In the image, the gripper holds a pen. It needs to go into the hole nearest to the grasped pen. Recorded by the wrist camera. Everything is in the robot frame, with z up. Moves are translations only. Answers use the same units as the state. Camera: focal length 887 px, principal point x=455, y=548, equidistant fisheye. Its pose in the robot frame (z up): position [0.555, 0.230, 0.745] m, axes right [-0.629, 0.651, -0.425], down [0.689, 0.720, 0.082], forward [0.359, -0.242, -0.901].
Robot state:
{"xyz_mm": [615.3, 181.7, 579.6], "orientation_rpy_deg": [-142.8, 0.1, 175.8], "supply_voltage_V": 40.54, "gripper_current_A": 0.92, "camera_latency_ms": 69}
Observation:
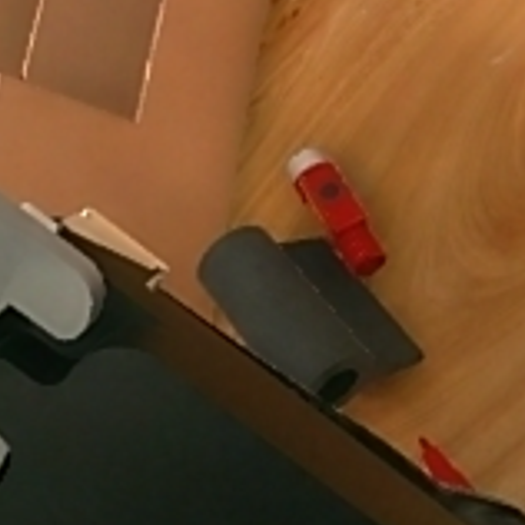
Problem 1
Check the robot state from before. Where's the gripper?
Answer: [615.3, 181.7, 579.6]
